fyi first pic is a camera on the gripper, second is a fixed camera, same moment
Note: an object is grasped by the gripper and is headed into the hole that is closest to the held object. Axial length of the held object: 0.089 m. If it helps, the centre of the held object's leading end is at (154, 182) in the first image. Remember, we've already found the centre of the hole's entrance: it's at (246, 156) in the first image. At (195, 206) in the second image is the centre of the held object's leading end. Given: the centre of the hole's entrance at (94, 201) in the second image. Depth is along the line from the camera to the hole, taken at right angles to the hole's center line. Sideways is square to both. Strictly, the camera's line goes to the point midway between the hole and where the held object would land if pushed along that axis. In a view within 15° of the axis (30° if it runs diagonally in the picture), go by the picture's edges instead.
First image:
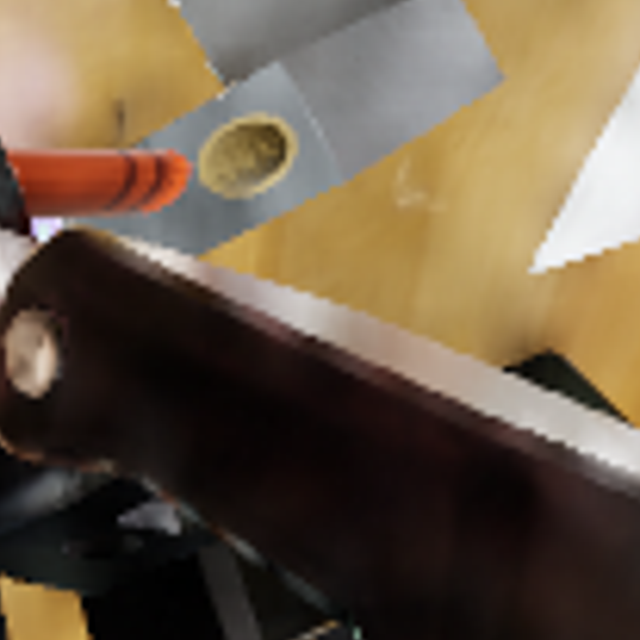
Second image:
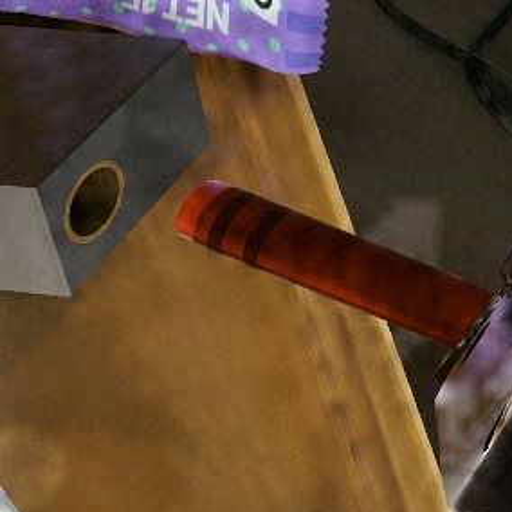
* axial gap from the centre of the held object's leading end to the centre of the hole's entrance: 11.6 mm
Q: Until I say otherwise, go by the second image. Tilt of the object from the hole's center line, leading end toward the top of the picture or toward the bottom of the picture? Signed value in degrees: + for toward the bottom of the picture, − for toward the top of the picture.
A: -16
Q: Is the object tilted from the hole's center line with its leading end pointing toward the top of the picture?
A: yes
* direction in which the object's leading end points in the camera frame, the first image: [0.55, 0.04, 0.83]
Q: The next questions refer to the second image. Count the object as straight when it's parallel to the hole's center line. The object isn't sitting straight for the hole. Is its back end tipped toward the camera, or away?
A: Away
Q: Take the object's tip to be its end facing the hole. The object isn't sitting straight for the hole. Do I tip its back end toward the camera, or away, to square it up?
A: Toward
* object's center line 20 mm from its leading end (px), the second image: (329, 260)
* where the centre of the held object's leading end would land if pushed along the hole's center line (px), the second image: (117, 199)
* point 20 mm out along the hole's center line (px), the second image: (232, 215)
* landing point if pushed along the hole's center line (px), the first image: (207, 154)
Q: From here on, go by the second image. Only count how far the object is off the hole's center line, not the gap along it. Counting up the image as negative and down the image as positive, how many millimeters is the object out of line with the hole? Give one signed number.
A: -0.6 mm
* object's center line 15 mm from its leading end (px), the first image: (72, 184)
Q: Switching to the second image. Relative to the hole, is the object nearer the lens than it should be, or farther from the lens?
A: Farther
